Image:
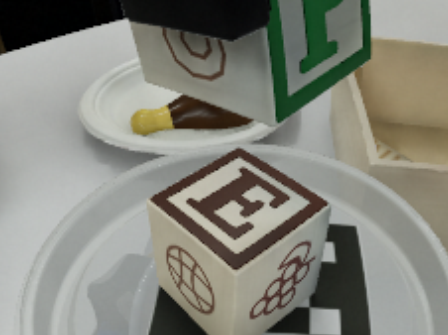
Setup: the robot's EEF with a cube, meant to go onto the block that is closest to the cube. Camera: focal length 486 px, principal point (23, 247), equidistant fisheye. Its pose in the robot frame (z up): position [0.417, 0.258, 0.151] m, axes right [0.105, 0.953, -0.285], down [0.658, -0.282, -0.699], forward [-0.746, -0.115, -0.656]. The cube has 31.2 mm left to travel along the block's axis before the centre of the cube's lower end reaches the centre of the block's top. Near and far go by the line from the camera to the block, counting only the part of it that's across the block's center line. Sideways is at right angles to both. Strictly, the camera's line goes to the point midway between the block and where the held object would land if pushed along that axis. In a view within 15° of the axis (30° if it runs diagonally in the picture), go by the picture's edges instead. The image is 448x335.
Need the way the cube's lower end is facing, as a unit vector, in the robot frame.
[0.05, 0.05, -1.00]

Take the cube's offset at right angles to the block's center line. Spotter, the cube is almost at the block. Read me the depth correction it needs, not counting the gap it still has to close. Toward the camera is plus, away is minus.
-2.2 mm

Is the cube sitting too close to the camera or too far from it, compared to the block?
Too close

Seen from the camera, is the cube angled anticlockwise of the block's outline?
Yes

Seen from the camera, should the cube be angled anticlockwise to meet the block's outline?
No

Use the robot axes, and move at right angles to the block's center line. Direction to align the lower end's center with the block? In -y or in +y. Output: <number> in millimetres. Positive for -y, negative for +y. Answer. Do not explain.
3.0

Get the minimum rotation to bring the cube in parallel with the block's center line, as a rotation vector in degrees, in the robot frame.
[-3, 3, 0]
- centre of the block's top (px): (238, 199)
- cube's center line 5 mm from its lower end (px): (255, 41)
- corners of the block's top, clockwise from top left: (143, 197), (239, 143), (334, 202), (235, 274)
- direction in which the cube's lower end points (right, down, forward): [0.34, 0.71, 0.61]
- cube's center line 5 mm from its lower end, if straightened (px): (257, 41)
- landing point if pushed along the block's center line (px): (259, 207)
